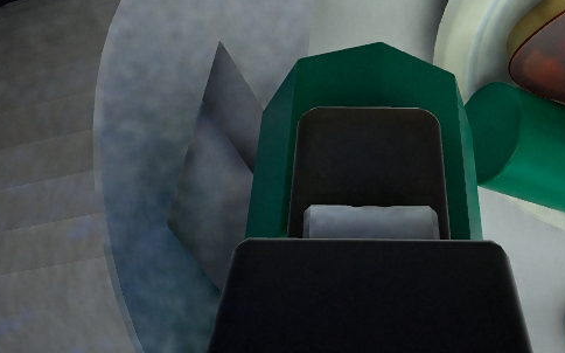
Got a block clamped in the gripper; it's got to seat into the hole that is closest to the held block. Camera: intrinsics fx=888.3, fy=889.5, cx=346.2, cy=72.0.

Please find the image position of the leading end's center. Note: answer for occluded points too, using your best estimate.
(266, 217)
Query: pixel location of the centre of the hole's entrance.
(246, 195)
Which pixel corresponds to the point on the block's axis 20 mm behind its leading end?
(372, 199)
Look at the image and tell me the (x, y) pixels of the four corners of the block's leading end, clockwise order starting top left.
(259, 105), (291, 169), (273, 344), (233, 281)
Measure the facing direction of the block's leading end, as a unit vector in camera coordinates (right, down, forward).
[-0.96, 0.20, 0.21]
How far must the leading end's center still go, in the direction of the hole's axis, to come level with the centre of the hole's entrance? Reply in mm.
3 mm
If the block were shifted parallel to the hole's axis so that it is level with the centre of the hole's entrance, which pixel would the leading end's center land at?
(250, 220)
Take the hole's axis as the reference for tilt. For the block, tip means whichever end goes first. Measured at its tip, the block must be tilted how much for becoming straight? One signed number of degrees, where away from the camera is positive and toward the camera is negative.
+6°
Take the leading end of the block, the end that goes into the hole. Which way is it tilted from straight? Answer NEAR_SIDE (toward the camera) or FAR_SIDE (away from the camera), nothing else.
NEAR_SIDE
